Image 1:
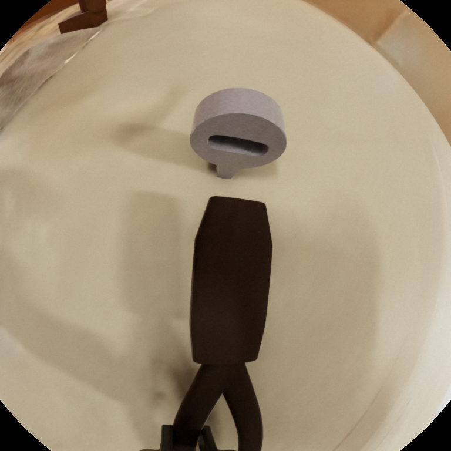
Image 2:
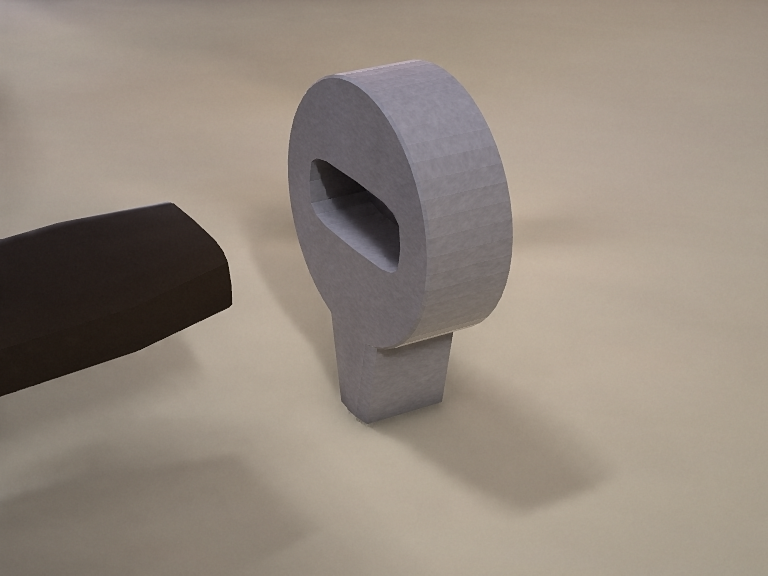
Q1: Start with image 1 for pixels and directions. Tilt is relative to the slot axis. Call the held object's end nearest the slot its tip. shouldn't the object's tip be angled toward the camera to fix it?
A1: no

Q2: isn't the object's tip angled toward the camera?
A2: yes

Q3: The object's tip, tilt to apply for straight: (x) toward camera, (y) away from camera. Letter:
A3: y
